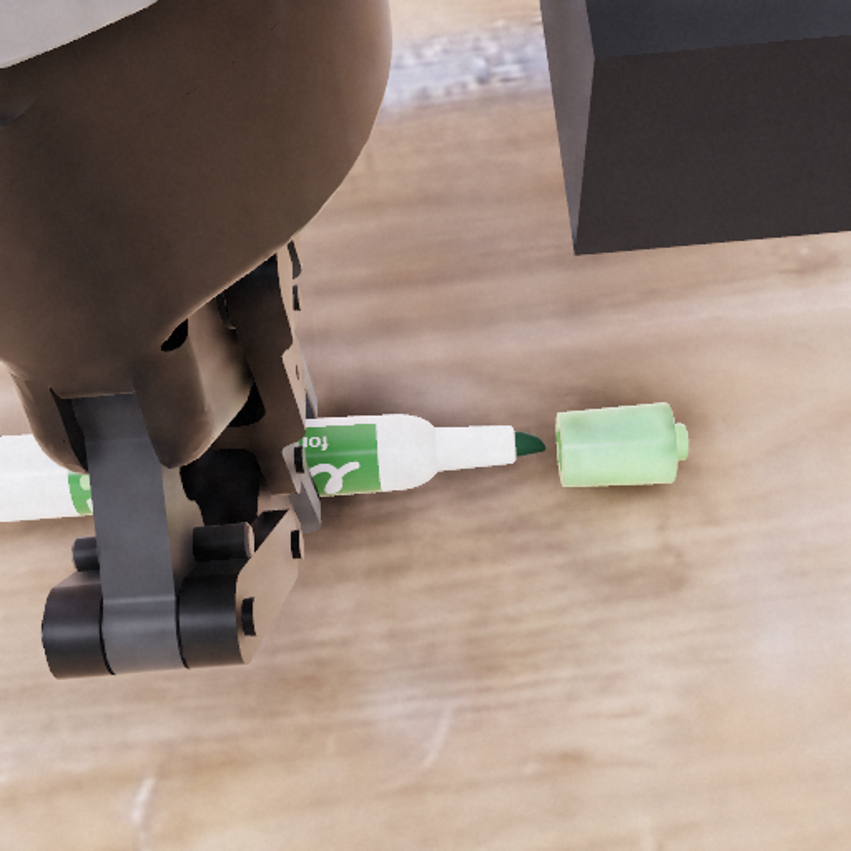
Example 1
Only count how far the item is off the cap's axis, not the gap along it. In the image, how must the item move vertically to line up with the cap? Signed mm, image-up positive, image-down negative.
-1.3 mm
